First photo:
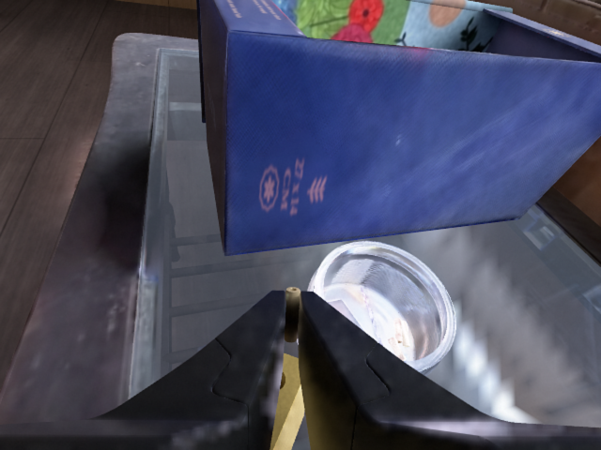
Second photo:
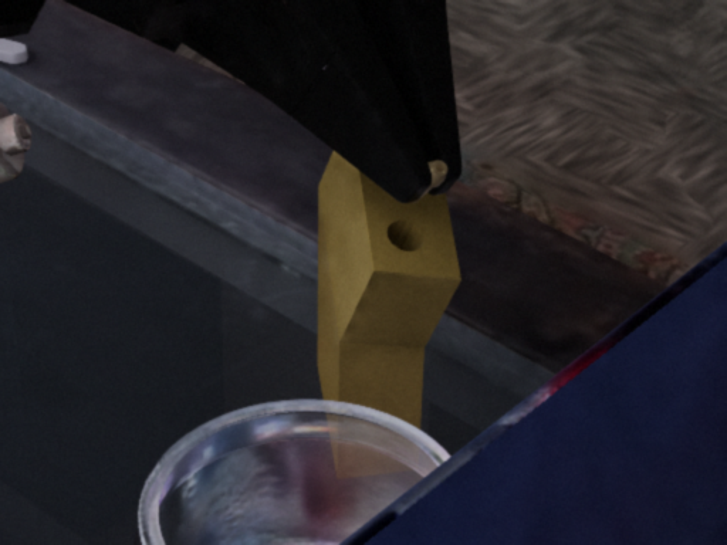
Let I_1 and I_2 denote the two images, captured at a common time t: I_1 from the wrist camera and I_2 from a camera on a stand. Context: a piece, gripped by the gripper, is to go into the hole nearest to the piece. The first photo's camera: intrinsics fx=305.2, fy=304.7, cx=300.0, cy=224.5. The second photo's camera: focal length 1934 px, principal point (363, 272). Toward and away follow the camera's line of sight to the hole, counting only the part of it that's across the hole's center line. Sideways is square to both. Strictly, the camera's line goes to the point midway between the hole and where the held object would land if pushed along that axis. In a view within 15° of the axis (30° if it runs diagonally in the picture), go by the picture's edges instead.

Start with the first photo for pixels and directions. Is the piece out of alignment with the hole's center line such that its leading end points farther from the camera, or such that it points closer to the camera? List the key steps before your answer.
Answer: If it were straight, the piece would be seen about 44° from end-on
It's seen about 59° from end-on
Its rear end leans 59 - 44 = 15° farther from the camera, so its leading end points closer to the camera
=> closer
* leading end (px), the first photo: (290, 339)
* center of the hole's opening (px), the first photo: (271, 379)
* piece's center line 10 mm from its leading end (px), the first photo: (292, 307)
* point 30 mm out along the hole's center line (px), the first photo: (274, 305)
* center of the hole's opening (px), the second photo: (405, 235)
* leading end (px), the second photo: (410, 195)
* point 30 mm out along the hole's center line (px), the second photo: (445, 154)
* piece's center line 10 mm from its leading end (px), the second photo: (429, 178)
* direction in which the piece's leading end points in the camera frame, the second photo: [-0.40, 0.37, 0.84]
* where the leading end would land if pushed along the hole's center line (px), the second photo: (388, 241)
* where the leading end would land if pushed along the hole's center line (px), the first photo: (287, 378)
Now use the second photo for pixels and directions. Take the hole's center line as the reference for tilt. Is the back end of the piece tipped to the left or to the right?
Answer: right
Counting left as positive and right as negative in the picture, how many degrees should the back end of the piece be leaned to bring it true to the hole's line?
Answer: 12°
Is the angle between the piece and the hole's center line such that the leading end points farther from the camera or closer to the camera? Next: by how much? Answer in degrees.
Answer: 10 degrees farther
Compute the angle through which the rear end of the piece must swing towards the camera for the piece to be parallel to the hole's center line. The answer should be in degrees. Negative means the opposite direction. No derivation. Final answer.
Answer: -10
